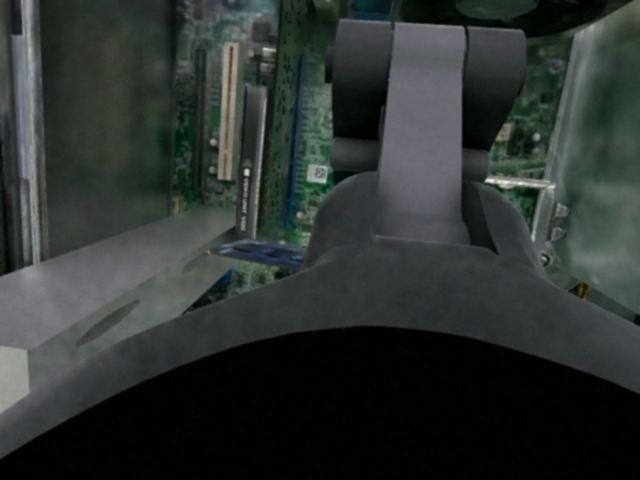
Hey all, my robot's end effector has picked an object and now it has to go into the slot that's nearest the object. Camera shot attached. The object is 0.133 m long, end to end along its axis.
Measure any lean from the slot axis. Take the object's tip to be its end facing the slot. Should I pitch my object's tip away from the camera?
No.

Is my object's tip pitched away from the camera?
Yes.

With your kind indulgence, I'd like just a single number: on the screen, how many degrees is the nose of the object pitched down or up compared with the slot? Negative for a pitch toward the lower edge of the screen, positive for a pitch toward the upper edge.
+3°

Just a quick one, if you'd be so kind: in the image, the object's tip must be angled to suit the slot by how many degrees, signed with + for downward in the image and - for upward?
+3°

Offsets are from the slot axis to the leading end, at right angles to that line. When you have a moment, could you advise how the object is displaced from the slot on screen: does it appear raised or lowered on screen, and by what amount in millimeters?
Raised, 9 mm
